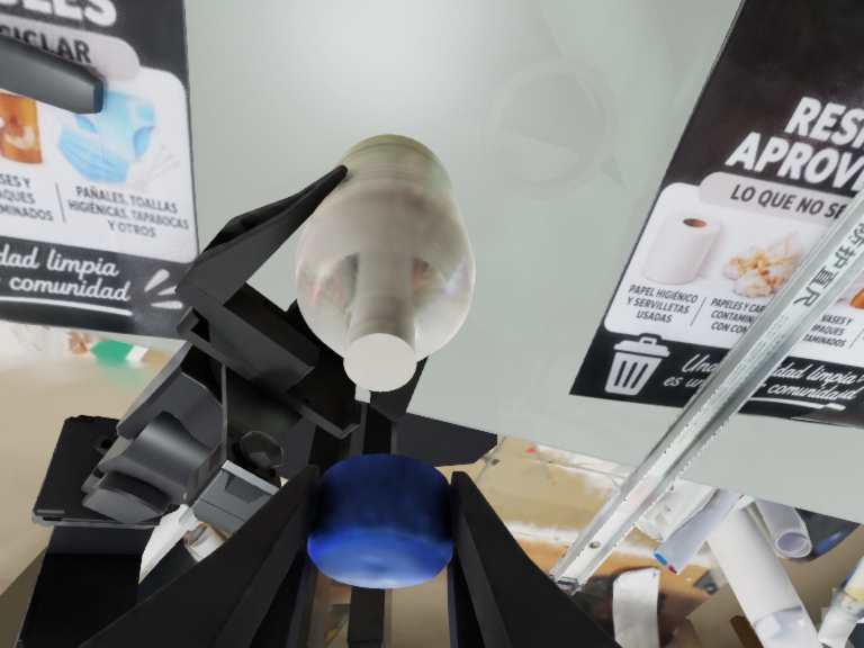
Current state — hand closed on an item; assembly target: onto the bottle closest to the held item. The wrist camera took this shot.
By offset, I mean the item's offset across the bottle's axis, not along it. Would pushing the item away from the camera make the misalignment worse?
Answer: No
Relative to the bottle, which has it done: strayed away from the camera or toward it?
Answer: toward
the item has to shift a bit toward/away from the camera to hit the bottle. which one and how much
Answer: away, 10.6 mm
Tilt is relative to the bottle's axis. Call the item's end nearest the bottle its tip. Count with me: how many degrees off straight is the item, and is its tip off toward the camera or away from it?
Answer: 9 degrees, toward the camera.
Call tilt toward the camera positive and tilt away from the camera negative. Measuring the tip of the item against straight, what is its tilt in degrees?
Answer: +9°
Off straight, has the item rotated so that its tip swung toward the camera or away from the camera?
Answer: Toward the camera
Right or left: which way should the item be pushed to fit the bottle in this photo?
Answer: It should be pushed to the left.
